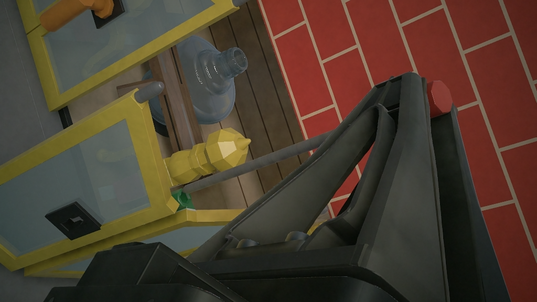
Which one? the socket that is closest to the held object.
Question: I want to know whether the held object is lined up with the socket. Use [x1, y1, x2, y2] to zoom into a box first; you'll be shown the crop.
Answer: [160, 150, 260, 250]
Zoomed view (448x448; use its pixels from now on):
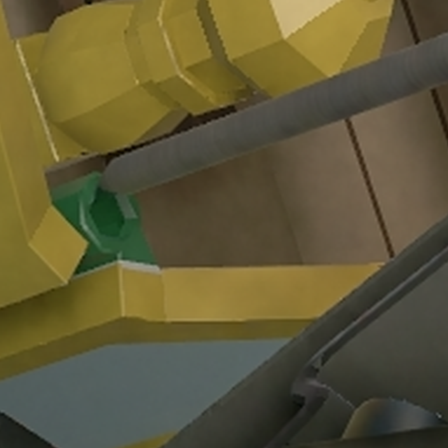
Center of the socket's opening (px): [112, 213]
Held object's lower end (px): [104, 182]
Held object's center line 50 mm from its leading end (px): [390, 78]
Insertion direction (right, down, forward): [-0.79, 0.30, 0.54]
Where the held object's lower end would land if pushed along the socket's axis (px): [91, 187]

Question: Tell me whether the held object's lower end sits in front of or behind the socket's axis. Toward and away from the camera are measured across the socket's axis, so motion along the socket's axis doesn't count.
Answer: In front

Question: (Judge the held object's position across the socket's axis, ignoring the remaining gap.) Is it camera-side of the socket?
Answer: Yes.

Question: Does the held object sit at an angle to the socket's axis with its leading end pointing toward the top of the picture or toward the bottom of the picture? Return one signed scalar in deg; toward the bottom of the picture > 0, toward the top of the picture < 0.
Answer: 0

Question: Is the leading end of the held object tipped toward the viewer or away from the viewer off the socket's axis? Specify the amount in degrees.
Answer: Away, 16 degrees

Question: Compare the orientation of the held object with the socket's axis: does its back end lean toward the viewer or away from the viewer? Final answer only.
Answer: Toward

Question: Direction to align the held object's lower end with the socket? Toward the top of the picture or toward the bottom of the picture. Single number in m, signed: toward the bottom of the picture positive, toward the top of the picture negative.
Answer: +0.003

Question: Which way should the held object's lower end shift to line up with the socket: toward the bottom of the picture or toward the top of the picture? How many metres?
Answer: Down, 0.003 m
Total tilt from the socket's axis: 16 degrees
